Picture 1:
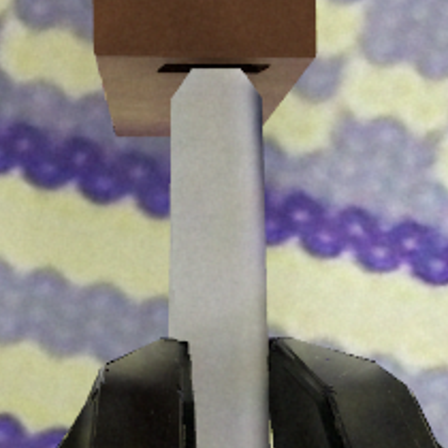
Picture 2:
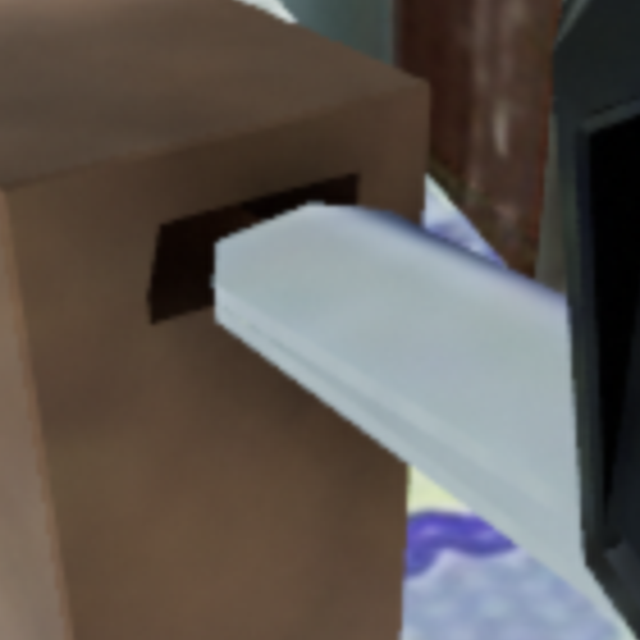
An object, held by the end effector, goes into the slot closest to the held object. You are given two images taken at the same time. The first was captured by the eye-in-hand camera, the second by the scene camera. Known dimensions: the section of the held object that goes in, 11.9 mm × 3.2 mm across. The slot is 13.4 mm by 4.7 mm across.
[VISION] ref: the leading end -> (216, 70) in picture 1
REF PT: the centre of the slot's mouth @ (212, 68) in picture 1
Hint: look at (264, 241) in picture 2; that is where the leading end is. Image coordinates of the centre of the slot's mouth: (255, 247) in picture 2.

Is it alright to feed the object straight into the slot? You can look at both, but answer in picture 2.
Not yet. Turn the object 6° clockwise, as seen from its back end. Then guide it straight in.
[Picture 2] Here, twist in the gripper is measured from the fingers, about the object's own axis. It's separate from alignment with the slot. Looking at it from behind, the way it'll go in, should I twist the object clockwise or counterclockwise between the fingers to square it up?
clockwise
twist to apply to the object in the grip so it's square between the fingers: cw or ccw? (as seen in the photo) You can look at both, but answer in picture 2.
cw
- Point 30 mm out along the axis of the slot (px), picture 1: (215, 318)
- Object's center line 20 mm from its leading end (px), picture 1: (217, 236)
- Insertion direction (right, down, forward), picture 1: [-0.01, -1.00, 0.02]
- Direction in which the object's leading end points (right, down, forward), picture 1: [-0.01, -1.00, 0.02]
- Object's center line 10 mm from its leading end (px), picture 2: (379, 310)
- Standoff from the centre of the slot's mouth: 0 mm
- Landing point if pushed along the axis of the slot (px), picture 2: (261, 239)
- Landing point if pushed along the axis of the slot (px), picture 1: (216, 68)
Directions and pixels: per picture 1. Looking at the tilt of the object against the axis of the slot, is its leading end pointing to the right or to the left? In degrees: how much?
0°
